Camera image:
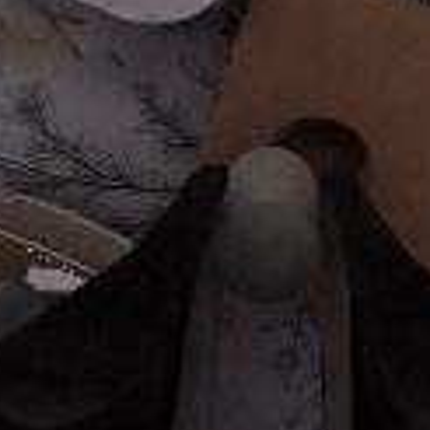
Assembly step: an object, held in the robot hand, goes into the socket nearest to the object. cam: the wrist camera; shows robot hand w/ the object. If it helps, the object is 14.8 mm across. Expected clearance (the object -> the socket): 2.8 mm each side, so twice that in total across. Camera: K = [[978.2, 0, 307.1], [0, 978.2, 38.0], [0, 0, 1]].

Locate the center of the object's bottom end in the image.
(270, 191)
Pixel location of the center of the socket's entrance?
(316, 172)
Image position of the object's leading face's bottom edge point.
(270, 236)
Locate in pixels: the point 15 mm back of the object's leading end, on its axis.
(268, 220)
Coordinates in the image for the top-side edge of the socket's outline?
(316, 117)
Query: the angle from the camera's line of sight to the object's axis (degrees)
16
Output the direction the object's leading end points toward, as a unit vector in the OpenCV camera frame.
[-0.02, -0.12, 0.99]
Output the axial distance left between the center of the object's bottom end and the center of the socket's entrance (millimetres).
20.0
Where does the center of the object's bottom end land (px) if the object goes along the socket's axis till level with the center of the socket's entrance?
(270, 160)
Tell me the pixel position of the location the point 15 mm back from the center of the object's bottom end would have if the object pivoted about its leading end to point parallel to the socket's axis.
(269, 220)
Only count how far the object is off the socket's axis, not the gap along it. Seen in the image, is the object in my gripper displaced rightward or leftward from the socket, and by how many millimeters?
Leftward, 8.3 mm
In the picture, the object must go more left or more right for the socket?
More right
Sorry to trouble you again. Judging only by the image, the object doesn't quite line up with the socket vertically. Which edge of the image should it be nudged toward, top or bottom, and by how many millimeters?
Bottom, 2.2 mm
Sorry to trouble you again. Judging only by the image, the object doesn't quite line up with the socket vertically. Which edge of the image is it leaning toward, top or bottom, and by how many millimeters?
Top, 2.2 mm
